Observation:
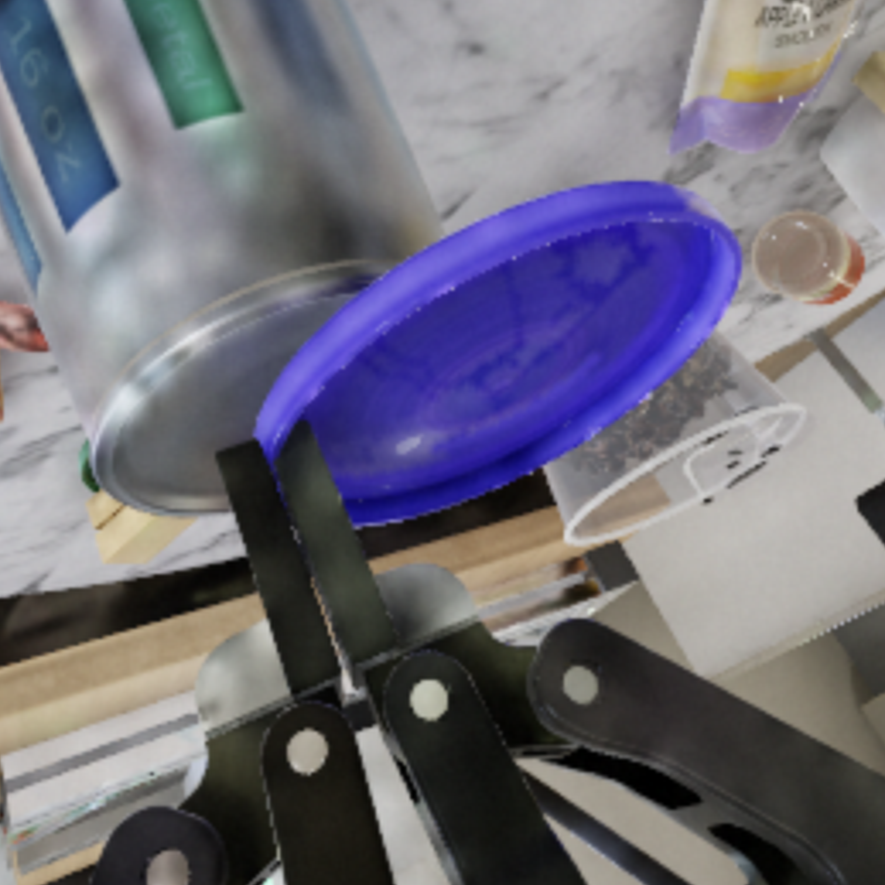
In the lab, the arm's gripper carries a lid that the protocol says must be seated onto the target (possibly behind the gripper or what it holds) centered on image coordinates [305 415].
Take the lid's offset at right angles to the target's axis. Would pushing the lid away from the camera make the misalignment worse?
Yes
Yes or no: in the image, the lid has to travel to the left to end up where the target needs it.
Yes
